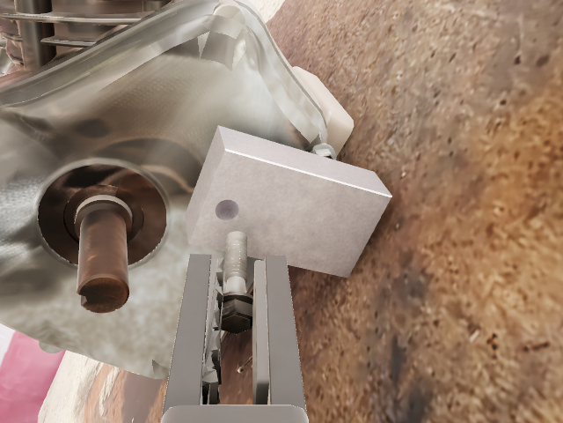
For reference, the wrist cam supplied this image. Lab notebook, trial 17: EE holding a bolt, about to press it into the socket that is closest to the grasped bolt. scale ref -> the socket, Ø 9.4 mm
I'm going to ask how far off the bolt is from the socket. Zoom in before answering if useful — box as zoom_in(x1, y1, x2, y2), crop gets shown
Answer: zoom_in(170, 170, 340, 340)
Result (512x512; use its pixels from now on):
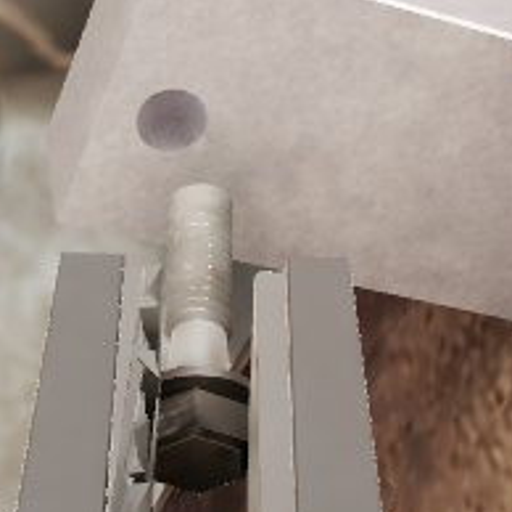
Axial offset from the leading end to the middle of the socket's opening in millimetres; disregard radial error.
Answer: 21 mm
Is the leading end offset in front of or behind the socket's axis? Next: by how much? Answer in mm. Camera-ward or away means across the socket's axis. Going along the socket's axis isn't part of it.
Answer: 0 mm
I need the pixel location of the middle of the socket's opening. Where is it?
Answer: (171, 120)
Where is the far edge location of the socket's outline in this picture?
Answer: (179, 150)
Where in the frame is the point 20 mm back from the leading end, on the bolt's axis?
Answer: (198, 336)
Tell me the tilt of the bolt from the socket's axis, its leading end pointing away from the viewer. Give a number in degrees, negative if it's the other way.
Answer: -11.8
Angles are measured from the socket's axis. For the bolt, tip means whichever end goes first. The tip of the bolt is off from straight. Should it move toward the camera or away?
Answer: away
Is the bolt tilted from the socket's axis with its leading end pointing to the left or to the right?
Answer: Right
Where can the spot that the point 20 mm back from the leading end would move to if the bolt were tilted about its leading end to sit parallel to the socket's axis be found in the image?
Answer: (226, 304)
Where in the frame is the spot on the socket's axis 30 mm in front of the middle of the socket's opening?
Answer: (204, 251)
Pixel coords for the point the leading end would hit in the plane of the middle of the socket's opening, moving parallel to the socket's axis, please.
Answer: (178, 118)
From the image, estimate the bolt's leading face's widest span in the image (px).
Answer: 64 px
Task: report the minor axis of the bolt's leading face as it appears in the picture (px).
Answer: 44 px
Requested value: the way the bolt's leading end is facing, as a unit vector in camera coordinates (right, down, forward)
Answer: [-0.04, -0.70, 0.71]
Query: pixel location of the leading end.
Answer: (200, 206)
